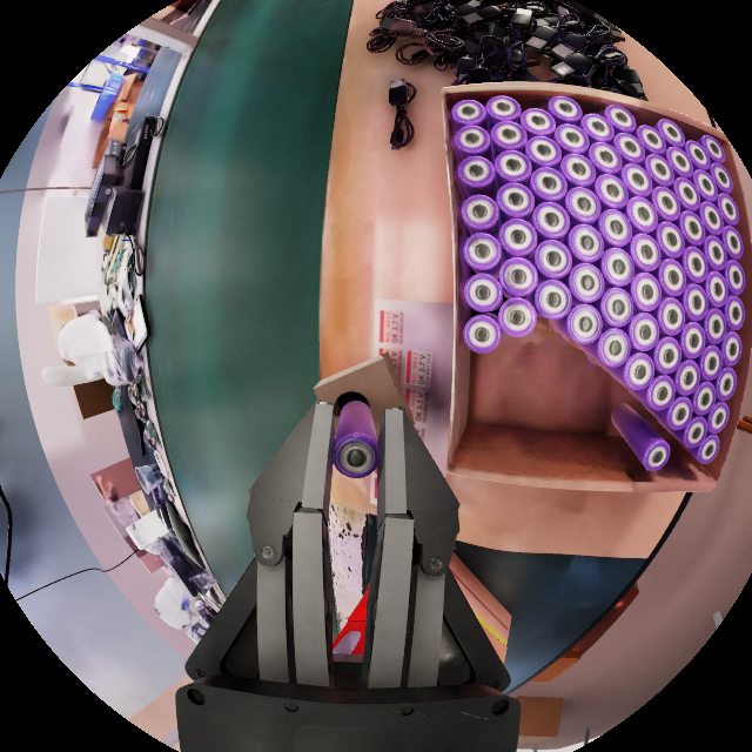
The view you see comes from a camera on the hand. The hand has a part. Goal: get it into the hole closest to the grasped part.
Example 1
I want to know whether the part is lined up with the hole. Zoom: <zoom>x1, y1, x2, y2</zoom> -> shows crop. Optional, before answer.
<zoom>300, 350, 420, 470</zoom>
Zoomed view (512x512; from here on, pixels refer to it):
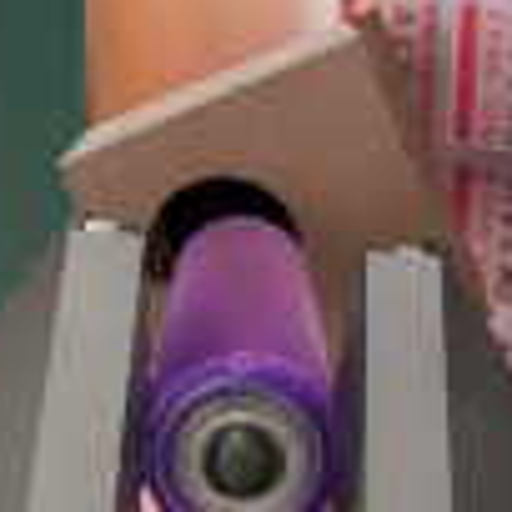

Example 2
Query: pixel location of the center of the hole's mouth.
(223,253)

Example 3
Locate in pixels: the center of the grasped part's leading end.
(241,279)

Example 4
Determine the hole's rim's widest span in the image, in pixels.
156 px

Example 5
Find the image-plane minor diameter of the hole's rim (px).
150 px

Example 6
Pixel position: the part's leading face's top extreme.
(240,213)

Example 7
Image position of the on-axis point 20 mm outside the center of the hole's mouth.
(219,290)

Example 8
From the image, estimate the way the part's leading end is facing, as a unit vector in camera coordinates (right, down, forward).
[-0.06, -0.11, 0.99]

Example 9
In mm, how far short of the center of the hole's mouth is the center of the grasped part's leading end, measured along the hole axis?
Unclear from nearly end-on: roughly 0 to 17 mm. A look from the side would settle it.

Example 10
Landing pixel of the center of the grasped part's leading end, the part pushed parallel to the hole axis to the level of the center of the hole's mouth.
(241,268)

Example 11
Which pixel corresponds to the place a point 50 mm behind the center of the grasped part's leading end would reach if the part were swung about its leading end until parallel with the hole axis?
(238,409)

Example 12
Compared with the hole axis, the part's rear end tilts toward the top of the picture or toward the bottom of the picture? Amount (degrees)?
Up, 1°

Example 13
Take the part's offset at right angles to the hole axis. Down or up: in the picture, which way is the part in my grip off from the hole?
down

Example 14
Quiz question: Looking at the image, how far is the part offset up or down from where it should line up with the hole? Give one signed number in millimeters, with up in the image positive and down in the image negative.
-2 mm

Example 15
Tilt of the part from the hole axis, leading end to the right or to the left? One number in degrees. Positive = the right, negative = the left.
0

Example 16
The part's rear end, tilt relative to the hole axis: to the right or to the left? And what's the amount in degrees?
0°

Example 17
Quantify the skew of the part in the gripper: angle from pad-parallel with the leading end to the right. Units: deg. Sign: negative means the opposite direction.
-1
